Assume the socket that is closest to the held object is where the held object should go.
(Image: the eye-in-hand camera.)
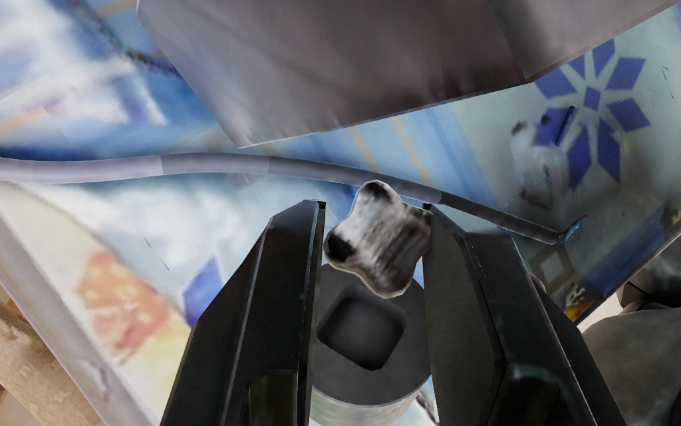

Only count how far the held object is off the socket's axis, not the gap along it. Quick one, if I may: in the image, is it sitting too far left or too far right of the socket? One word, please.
left
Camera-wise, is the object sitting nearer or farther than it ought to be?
farther
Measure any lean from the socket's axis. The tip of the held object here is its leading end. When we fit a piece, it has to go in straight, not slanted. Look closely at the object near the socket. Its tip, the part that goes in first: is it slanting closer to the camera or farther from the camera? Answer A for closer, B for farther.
B
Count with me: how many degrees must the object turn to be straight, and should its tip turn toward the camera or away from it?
25 degrees, toward the camera.
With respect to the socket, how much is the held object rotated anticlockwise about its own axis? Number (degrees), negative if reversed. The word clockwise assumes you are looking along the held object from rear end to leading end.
-1
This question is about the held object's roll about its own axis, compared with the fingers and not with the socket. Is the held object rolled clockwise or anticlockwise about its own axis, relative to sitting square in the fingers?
clockwise
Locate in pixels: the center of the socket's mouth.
[362, 324]
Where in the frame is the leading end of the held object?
[377, 244]
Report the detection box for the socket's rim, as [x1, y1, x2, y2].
[309, 277, 413, 377]
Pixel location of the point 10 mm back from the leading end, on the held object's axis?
[382, 237]
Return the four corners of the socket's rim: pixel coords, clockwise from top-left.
[350, 277], [413, 314], [377, 377], [309, 335]
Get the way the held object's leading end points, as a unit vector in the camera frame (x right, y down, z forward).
[-0.03, 0.20, 0.98]
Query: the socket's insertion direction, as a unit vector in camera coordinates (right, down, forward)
[-0.09, 0.59, 0.80]
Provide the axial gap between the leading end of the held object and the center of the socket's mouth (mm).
29.0
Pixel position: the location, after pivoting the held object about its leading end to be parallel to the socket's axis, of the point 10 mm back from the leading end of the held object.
[384, 217]
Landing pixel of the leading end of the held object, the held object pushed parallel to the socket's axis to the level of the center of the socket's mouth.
[361, 306]
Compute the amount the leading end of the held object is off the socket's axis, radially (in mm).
5.0
